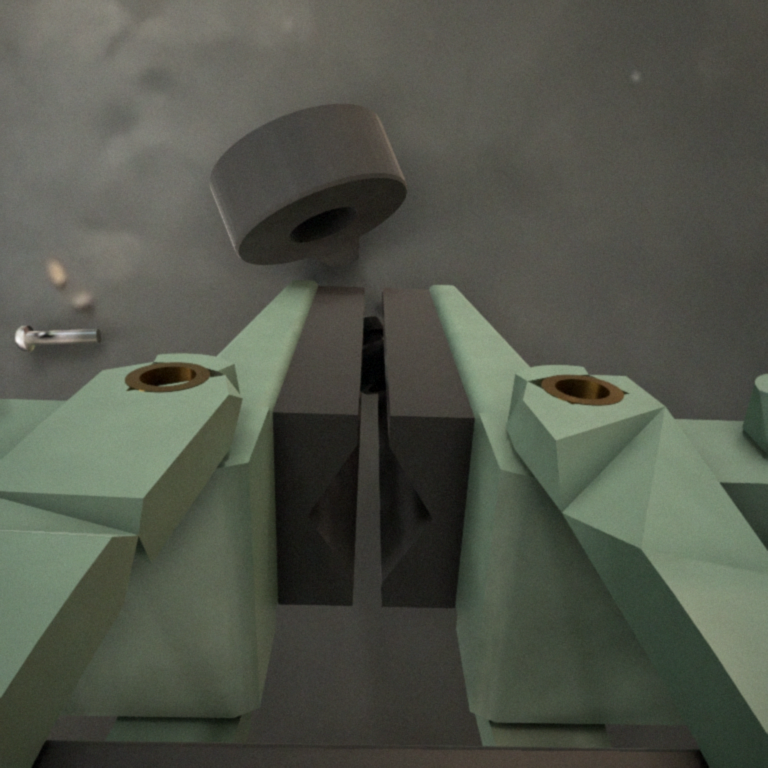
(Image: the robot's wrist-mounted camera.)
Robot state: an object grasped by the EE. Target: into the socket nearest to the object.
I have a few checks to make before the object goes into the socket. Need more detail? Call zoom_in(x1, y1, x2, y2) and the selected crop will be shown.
zoom_in(190, 120, 480, 410)
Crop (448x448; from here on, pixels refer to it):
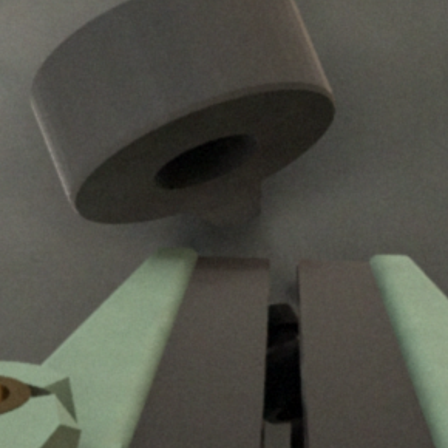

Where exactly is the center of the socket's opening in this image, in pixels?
[207, 163]

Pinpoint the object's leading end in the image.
[268, 311]

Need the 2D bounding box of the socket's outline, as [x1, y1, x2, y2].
[153, 134, 260, 189]

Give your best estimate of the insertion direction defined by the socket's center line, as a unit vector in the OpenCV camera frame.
[-0.37, -0.93, 0.06]

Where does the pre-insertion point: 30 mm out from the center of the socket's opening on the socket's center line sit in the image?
[313, 427]

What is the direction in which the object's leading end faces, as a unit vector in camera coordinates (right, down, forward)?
[-0.31, -0.91, 0.28]

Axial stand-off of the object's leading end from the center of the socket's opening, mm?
16.7 mm

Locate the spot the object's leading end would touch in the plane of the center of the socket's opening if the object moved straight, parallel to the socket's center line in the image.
[210, 166]

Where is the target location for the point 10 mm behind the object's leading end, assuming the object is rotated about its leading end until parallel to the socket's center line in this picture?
[303, 398]

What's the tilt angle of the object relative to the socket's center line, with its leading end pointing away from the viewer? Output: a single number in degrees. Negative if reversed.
13

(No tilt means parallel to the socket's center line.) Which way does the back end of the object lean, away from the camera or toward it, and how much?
Toward the camera, 13 degrees.

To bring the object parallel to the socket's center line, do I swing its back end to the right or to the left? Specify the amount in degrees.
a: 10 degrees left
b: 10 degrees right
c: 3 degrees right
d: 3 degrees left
c

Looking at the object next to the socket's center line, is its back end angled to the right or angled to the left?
left

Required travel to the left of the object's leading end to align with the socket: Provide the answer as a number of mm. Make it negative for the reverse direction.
0.1

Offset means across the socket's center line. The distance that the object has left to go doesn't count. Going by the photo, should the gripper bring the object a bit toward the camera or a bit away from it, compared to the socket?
A bit toward the camera, 1.6 mm.

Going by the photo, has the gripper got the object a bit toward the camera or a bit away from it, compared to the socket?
A bit away from the camera, 1.6 mm.
